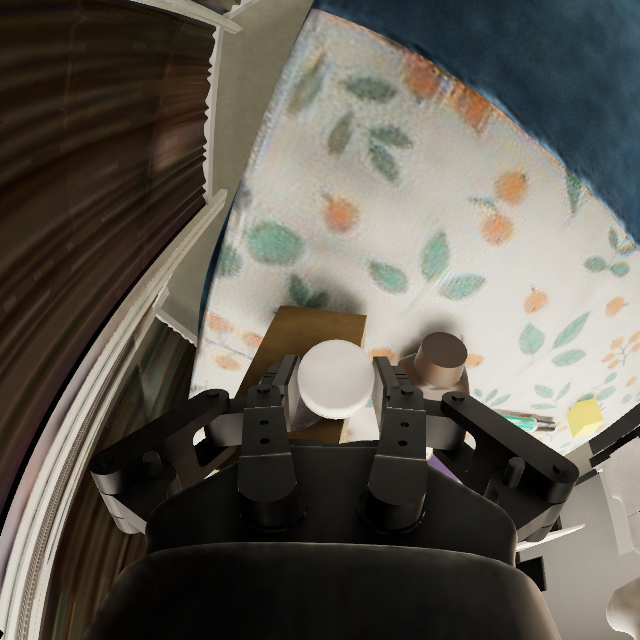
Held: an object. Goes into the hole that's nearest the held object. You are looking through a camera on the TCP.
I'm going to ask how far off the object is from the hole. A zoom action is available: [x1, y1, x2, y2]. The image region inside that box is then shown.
[240, 180, 550, 490]
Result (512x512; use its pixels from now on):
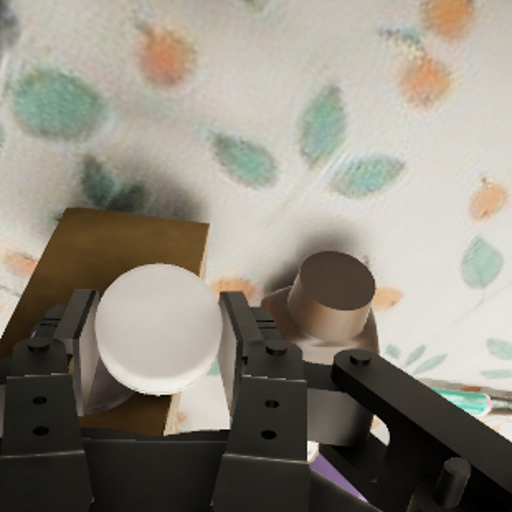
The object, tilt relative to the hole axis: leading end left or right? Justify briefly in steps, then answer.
Leading end at [158, 334]
10 mm back along its center line: [158, 325]
If it were straight, that would be at [158, 314]
The difference has a component of 1.4 px left
At about 3.45 px/mm, that's 1.4 / 3.45 = 0.4 mm
Its rear end leans asin(0.4 / 10) = 2° that way, so its leading end points right
Final answer: Right
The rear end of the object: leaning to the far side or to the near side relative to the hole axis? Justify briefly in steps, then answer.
Leading end at [158, 334]
10 mm back along its center line: [158, 325]
If it were straight, that would be at [158, 314]
The difference has a component of 9.5 px to the near side
At about 2.73 px/mm, that's 9.5 / 2.73 = 3.5 mm
Its rear end leans asin(3.5 / 10) = 20° that way, so its leading end points to the far side
Final answer: Near side
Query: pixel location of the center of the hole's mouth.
[84, 355]
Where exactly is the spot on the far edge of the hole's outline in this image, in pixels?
[81, 307]
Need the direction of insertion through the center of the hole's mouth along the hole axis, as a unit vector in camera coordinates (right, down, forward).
[0.04, 0.74, 0.67]
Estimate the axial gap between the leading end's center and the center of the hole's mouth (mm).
9.4 mm
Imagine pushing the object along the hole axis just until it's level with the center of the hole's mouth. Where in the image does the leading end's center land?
[158, 352]
